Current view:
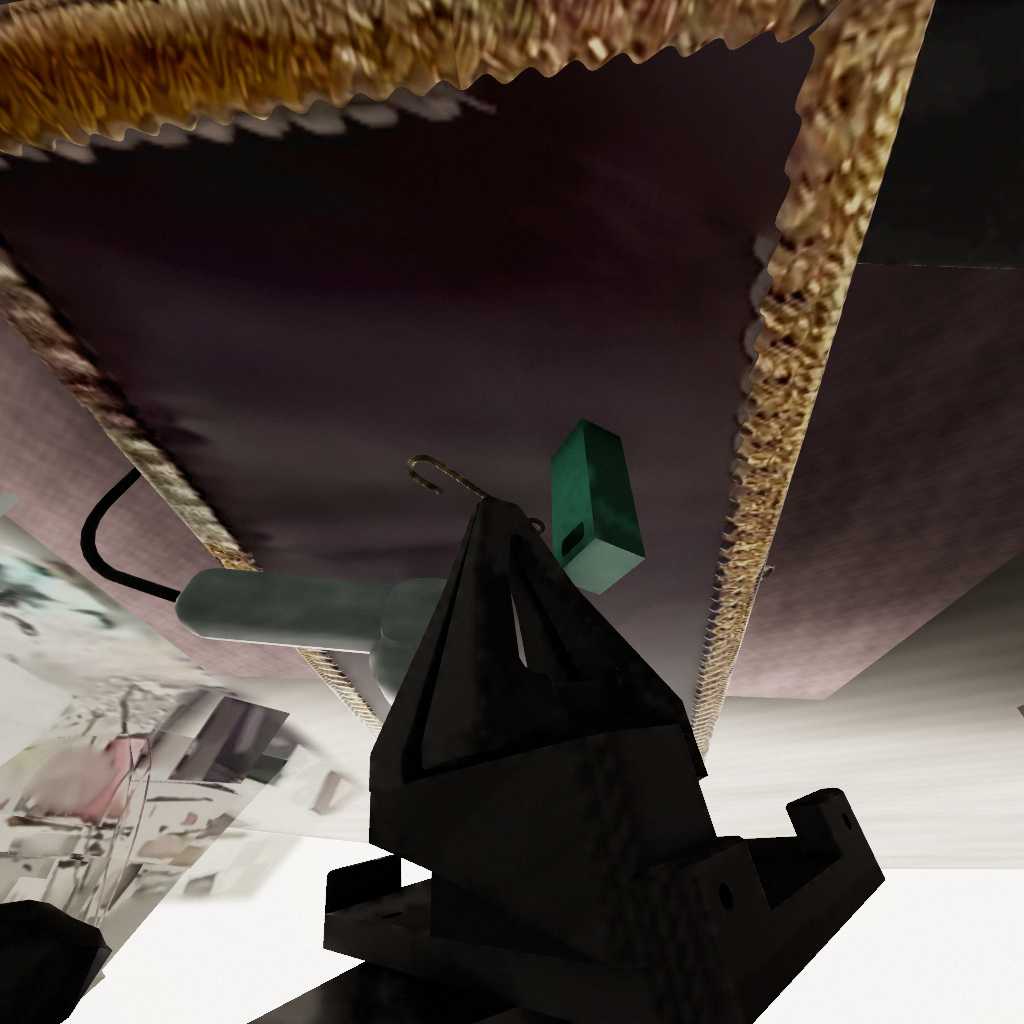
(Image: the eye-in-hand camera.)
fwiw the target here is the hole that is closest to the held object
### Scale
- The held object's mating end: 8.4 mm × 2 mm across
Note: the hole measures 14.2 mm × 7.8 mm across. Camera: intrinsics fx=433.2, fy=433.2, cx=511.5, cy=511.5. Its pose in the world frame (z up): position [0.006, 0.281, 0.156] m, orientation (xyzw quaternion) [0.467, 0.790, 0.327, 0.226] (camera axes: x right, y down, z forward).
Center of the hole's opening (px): [572, 539]
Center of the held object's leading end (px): [542, 532]
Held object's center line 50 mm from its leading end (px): [415, 454]
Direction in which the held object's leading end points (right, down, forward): [0.80, 0.50, 0.35]
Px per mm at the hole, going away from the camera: 1.3
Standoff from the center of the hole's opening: 10.5 mm
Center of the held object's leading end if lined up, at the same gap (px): [546, 529]
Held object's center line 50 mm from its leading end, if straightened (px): [402, 478]
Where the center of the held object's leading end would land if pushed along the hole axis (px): [568, 543]
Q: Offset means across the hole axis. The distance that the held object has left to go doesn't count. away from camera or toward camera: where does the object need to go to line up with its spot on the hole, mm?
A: toward camera, 2.1 mm
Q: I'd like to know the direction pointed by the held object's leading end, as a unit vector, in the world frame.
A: [0.15, 0.98, 0.08]
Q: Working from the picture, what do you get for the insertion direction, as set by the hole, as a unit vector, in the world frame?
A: [0.00, 1.00, 0.00]
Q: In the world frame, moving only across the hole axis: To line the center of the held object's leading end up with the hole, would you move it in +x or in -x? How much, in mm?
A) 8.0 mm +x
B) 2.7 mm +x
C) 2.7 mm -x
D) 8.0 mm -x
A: C
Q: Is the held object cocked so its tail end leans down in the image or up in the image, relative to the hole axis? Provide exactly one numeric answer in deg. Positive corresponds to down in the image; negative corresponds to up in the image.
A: -10
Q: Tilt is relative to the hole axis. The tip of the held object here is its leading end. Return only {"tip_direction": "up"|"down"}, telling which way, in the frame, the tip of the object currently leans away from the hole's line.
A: {"tip_direction": "down"}
